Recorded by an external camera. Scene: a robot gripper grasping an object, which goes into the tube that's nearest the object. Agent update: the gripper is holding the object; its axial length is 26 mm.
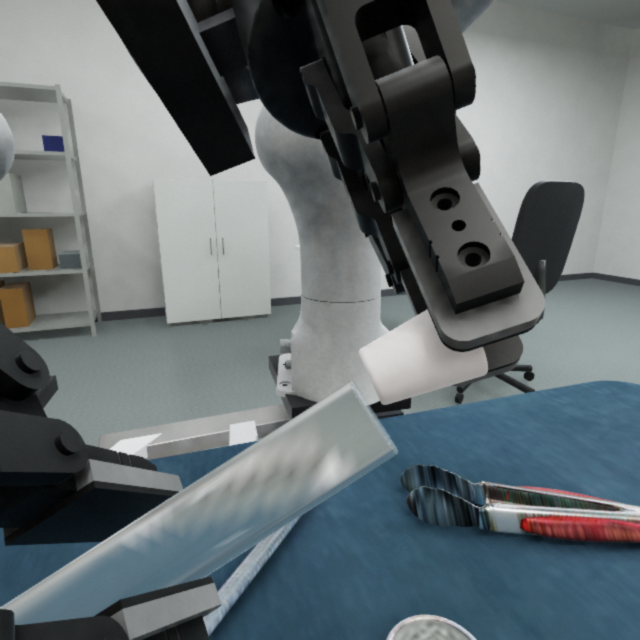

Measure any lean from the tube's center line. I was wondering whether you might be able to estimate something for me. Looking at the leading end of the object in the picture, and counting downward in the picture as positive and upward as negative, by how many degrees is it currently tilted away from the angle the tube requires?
-9°

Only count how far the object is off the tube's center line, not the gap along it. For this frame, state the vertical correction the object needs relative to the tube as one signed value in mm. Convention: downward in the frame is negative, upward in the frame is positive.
-8 mm

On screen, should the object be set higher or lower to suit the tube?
lower

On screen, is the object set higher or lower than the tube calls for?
higher
